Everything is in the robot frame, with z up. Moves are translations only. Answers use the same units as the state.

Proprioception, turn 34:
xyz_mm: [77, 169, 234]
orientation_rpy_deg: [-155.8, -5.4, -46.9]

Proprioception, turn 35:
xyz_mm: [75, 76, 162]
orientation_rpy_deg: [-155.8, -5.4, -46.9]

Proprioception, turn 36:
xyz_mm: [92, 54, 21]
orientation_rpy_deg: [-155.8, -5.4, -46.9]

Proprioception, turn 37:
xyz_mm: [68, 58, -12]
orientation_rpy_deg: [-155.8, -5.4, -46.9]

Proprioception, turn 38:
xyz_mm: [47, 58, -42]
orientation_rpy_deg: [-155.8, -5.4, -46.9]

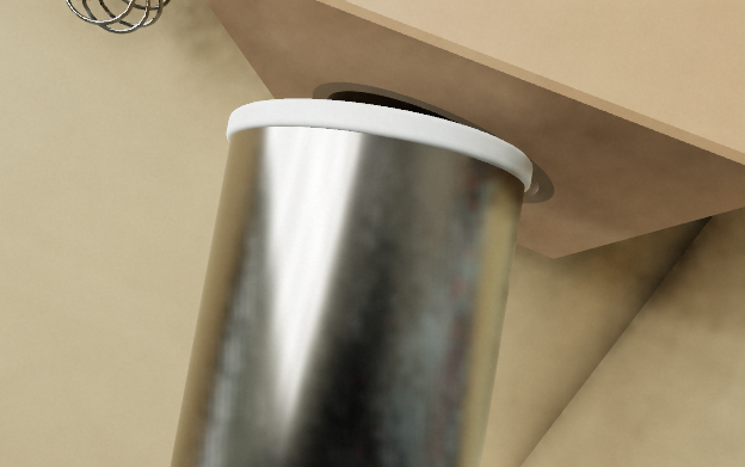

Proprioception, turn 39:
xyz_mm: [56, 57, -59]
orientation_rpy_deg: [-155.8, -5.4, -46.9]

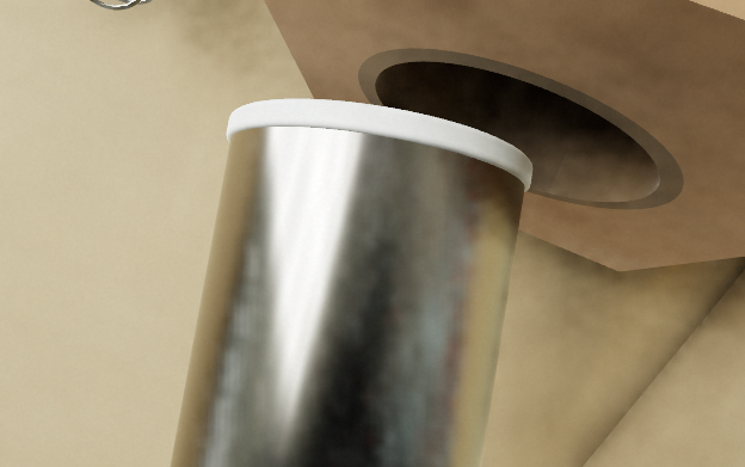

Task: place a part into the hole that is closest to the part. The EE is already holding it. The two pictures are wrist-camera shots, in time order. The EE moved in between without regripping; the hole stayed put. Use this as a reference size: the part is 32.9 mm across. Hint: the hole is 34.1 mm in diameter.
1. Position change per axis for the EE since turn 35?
[-19, -19, -221]
